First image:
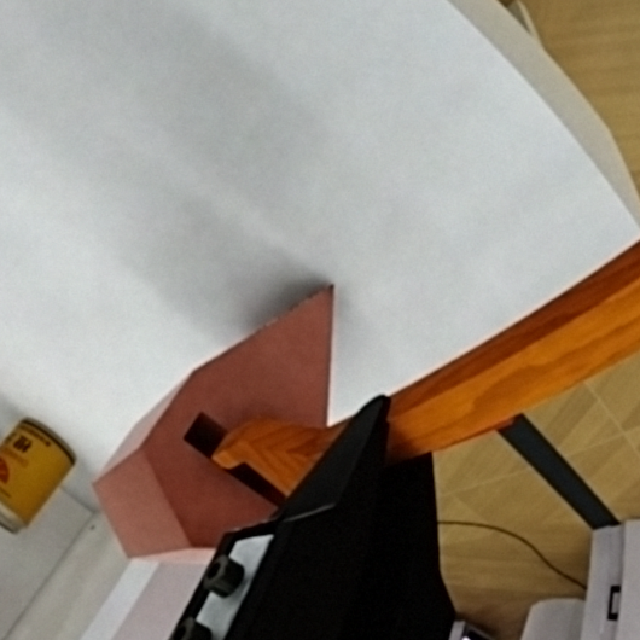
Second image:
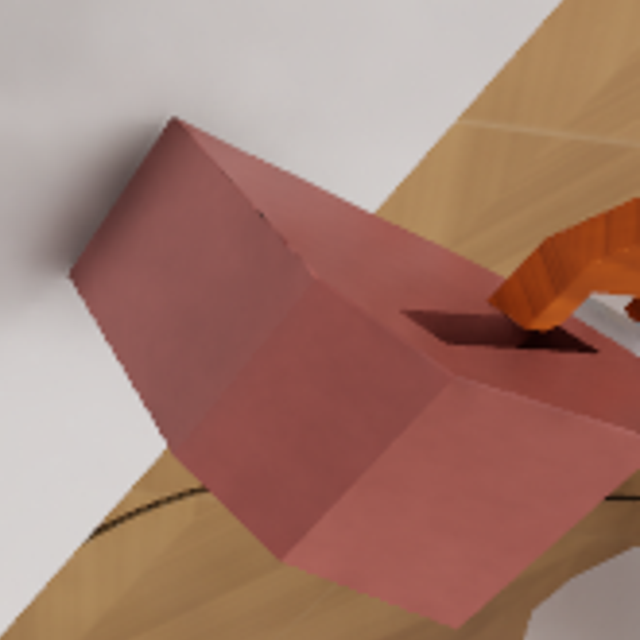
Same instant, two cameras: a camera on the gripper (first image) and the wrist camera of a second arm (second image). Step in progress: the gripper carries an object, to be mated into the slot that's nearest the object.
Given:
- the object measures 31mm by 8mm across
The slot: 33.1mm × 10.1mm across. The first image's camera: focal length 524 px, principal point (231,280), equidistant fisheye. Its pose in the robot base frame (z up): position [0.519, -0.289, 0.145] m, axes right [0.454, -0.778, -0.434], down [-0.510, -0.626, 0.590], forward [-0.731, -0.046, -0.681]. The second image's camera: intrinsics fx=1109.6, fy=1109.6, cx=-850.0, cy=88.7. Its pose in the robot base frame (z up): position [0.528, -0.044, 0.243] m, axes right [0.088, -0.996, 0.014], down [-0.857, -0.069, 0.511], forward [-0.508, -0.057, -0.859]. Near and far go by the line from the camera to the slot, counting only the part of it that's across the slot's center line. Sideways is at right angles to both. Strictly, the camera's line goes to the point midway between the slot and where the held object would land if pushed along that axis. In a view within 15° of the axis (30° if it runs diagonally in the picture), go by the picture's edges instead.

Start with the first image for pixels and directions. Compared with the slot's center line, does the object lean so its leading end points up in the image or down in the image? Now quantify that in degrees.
0.4 deg up
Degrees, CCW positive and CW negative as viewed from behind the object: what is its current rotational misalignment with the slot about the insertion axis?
-3.9°
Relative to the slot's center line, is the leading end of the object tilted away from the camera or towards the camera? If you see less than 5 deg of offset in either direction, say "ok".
ok
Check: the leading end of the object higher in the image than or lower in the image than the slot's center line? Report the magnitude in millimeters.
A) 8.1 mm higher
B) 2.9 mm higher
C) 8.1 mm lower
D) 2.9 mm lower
C
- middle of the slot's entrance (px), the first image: (240,460)
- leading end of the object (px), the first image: (264,483)
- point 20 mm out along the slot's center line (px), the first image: (280,440)
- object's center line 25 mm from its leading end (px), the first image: (321,461)
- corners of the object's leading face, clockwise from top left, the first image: (226,434), (314,506), (301,530), (209,457)
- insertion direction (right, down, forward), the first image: [-0.45, 0.51, 0.73]
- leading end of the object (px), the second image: (585,323)
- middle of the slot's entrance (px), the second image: (498,331)
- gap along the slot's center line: 7.5 mm
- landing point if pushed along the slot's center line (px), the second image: (556,352)
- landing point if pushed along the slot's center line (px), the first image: (249,489)
